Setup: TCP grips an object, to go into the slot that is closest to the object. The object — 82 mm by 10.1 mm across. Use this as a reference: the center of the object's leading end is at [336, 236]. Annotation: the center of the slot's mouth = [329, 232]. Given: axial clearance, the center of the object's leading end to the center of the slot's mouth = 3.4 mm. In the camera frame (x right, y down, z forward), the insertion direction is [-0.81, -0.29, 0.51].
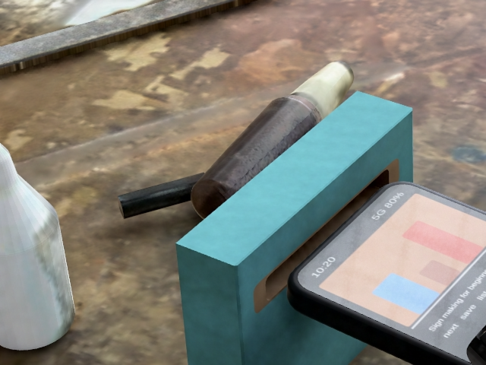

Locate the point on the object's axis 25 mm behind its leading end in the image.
[394, 260]

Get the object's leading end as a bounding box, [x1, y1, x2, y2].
[283, 183, 386, 291]

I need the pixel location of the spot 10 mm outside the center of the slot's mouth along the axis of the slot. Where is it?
[352, 240]

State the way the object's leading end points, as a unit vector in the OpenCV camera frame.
[-0.82, -0.35, 0.45]

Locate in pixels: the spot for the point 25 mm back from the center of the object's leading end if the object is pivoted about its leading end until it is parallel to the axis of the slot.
[394, 257]

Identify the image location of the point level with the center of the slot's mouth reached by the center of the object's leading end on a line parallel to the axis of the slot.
[328, 233]

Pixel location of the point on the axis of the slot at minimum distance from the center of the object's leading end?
[337, 235]

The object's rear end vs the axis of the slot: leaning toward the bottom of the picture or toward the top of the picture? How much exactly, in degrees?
3 degrees down

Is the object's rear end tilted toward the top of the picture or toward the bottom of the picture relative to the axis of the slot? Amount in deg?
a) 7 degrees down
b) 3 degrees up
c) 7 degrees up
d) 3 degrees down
d

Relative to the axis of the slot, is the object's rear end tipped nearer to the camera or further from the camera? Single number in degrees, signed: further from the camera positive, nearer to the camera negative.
4

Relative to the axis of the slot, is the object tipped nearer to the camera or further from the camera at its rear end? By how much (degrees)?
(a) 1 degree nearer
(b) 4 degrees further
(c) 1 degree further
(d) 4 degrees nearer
b

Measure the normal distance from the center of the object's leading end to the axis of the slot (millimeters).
1
